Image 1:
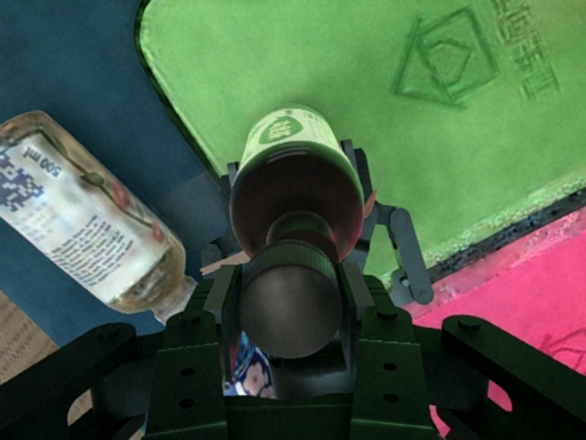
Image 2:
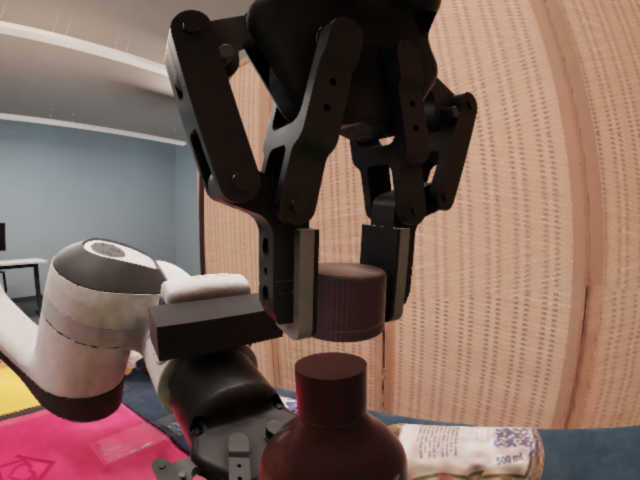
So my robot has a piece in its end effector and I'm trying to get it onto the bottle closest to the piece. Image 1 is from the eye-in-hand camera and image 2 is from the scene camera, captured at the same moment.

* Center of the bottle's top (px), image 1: (302, 263)
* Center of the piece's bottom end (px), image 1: (289, 283)
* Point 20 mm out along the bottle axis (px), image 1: (305, 290)
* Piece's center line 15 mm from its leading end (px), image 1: (290, 302)
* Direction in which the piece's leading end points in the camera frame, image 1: [-0.01, -0.28, 0.96]
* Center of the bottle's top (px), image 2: (330, 364)
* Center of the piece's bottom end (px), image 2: (341, 327)
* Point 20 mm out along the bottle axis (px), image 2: (329, 314)
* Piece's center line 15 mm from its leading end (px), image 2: (342, 289)
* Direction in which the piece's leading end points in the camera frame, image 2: [-0.02, 0.99, 0.10]
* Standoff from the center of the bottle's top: 14.2 mm
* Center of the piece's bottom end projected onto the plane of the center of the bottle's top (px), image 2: (341, 361)
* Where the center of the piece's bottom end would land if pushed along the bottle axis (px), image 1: (288, 264)
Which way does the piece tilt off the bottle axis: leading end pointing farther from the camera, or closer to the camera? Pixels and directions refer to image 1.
Farther
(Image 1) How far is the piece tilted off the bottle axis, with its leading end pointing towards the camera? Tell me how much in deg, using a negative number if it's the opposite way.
-5
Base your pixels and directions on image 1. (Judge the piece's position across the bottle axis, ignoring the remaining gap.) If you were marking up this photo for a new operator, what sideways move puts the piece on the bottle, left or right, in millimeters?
Right, 5.1 mm
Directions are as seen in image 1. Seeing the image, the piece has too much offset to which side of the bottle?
The left
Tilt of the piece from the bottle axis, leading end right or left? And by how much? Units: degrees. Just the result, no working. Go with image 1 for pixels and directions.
0°
